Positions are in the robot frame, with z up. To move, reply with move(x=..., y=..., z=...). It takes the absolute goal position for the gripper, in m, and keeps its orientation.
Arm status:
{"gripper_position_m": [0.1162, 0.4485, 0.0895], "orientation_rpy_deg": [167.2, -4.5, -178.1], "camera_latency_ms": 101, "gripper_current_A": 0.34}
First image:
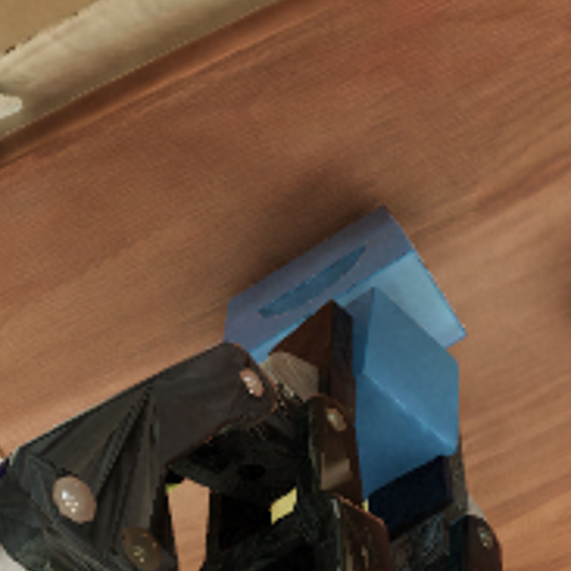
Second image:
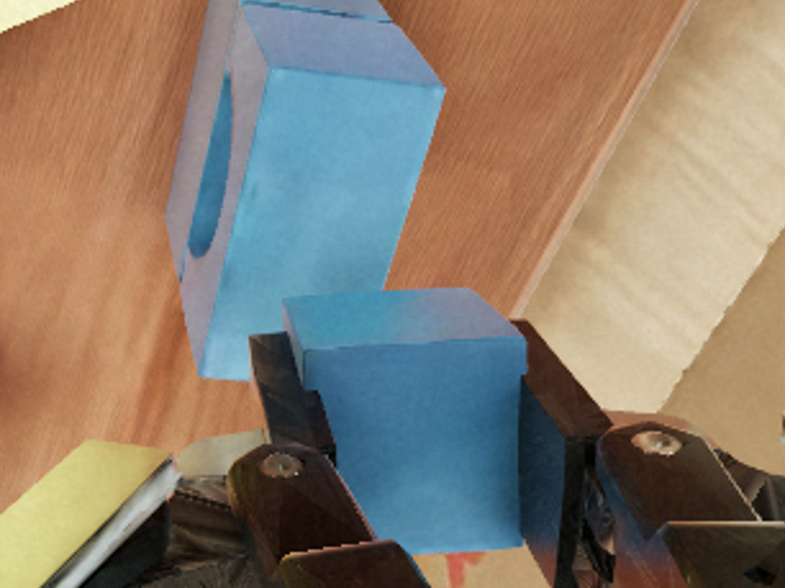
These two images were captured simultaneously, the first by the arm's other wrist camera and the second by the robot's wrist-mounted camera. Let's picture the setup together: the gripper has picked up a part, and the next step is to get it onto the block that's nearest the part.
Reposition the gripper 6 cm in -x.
move(x=0.0562, y=0.4485, z=0.0895)
